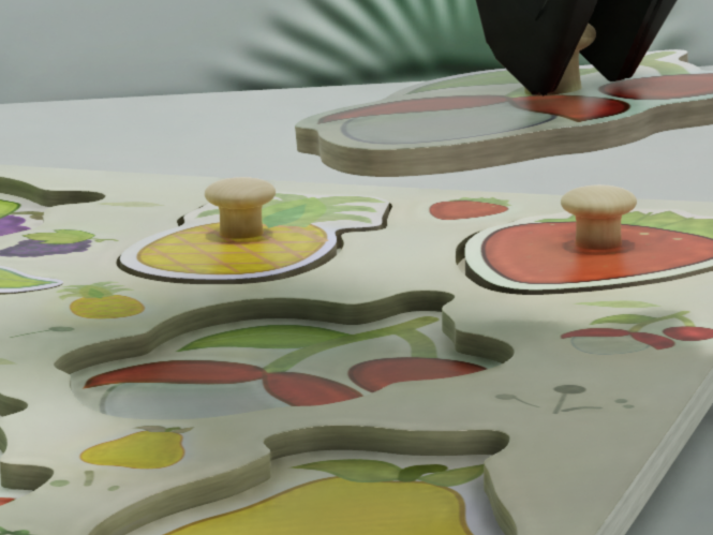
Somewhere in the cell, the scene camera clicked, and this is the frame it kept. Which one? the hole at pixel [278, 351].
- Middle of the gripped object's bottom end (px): (530, 121)
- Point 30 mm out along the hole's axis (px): (275, 157)
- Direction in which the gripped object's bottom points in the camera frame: [0.11, 0.96, 0.25]
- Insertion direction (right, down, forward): [0.03, 0.96, 0.27]
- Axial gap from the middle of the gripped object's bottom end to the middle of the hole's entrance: 36 mm
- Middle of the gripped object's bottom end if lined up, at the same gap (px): (274, 115)
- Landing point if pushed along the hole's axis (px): (527, 364)
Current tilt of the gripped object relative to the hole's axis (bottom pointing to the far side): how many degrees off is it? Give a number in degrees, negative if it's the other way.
-1
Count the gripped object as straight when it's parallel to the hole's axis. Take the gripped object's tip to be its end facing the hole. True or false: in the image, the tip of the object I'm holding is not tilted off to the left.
True
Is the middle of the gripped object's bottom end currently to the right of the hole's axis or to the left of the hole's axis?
Right
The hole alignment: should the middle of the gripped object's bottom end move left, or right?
Left
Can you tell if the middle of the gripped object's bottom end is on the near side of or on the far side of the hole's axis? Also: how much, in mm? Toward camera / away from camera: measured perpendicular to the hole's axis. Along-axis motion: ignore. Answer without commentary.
Near side, 7 mm
